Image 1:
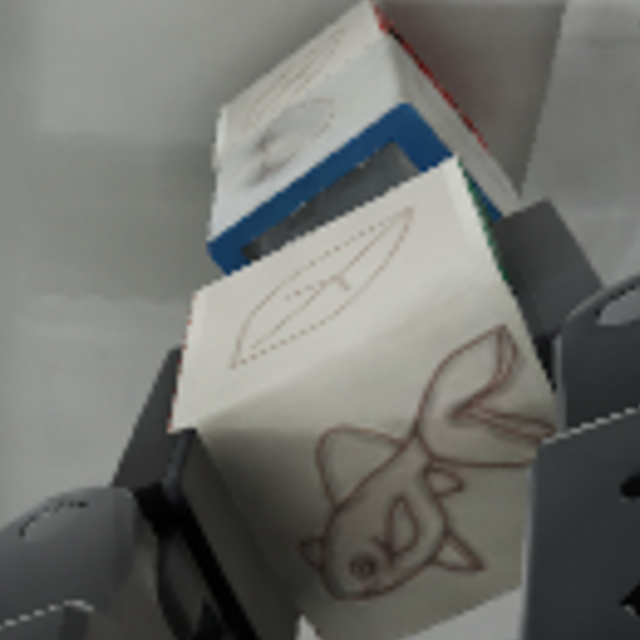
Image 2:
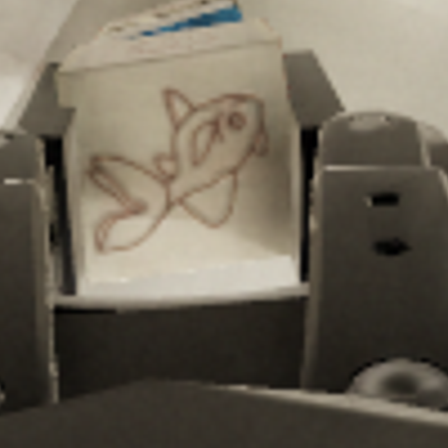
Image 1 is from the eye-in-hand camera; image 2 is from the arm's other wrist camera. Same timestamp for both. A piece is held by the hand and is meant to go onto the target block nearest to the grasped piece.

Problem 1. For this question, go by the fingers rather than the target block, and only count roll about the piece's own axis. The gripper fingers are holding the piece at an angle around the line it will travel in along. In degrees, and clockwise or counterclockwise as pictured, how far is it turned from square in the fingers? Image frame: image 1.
6 degrees, counterclockwise
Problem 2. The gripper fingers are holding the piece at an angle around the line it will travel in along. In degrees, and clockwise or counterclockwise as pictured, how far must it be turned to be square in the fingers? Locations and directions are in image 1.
6 degrees, clockwise
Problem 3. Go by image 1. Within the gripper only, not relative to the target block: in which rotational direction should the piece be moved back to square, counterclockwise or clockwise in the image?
Clockwise
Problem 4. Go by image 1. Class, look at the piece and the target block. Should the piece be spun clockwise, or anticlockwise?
anticlockwise
